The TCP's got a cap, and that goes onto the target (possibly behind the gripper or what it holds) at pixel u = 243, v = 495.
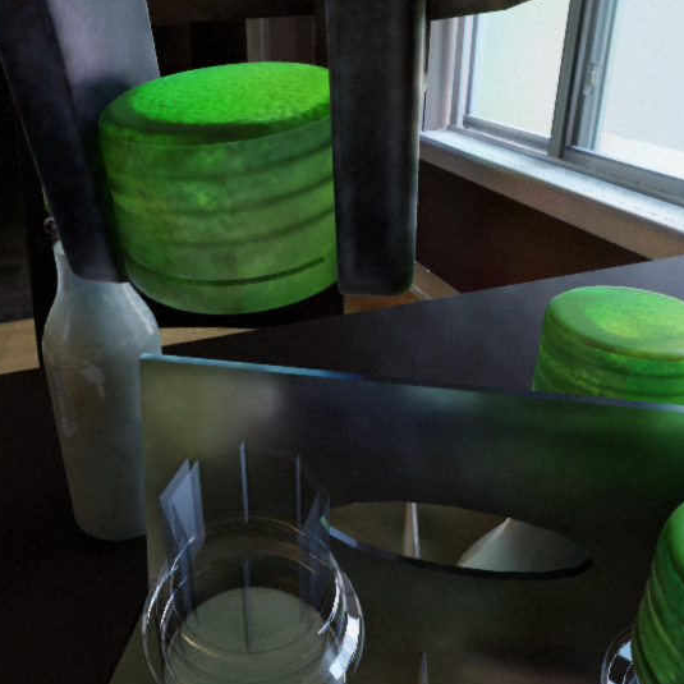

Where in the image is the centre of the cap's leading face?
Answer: [241, 249]
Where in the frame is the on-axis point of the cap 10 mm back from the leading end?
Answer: [231, 165]
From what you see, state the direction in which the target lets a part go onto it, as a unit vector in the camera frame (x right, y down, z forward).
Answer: [0.07, 0.92, 0.39]
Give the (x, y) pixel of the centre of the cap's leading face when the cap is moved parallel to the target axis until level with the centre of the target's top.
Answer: [253, 462]
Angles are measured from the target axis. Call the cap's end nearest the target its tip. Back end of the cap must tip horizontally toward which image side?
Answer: Right
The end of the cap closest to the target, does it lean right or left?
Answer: It leans right.
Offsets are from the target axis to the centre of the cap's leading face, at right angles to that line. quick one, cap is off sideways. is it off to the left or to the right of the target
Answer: to the right
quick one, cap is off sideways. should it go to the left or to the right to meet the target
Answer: to the left
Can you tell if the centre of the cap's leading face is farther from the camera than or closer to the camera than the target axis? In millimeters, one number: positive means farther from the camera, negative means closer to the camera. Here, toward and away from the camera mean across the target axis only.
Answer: 6
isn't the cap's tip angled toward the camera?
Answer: no
